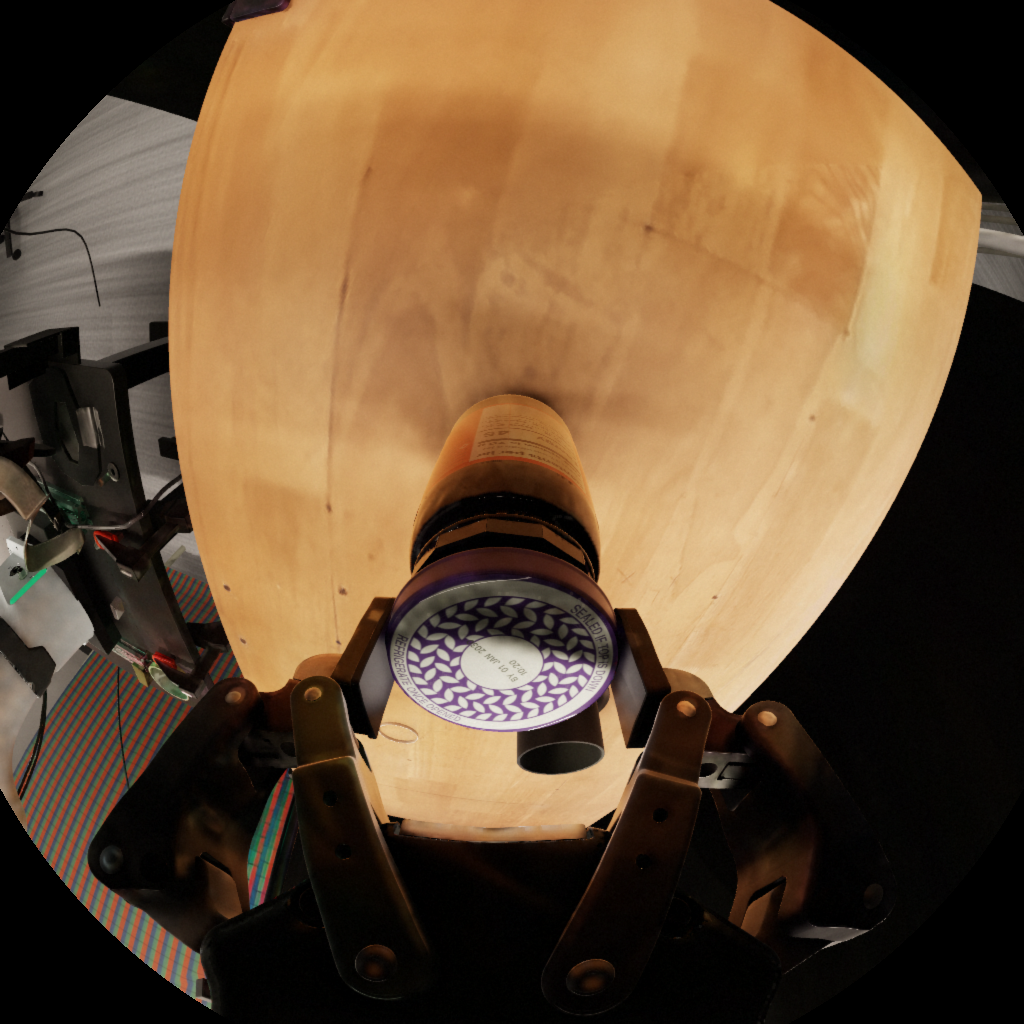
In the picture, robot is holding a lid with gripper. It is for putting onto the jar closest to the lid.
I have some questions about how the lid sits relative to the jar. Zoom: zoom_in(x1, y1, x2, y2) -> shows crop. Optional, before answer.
zoom_in(360, 360, 760, 760)
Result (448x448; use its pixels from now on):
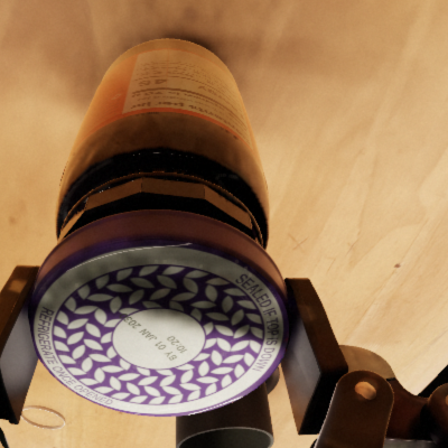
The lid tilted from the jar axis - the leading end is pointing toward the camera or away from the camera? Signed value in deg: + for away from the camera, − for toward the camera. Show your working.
Leading end at (159, 317)
10 mm back along its center line: (158, 345)
If it were straight, that would be at (158, 348)
The difference has a component of 2.3 px toward the camera
At about 2.36 px/mm, that's 2.3 / 2.36 = 1.0 mm
Its rear end leans asin(1.0 / 10) = 6° that way, so its leading end points away from the camera
Answer: 6
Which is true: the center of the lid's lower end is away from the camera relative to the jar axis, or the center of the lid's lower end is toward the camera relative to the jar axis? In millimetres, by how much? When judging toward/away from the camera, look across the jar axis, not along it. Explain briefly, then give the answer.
Leading end at (159, 317), jar at (159, 280)
Gap along the axis ≈ 13.2 mm
Pushed straight on, it lands at (161, 282)
Its miss has a component of 2.1 px away from the camera
Scale that way ≈ 2.47 px/mm
Offset = 2.1 / 2.47 = 0.9 mm
Answer: 0.9 mm away
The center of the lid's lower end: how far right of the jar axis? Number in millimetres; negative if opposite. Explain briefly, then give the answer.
Leading end at (159, 317), jar at (159, 280)
Gap along the axis ≈ 13.2 mm
Pushed straight on, it lands at (161, 282)
Its miss has a component of 1.9 px right
Scale that way ≈ 3.55 px/mm
Offset = 1.9 / 3.55 = 0.5 mm
Answer: 0.5
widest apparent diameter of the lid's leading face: 254 px
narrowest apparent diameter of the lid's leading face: 183 px
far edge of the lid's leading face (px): (155, 392)
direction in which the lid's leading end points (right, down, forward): [0.01, -0.43, 0.90]
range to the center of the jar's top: 12.8 cm
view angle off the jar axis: 45 deg
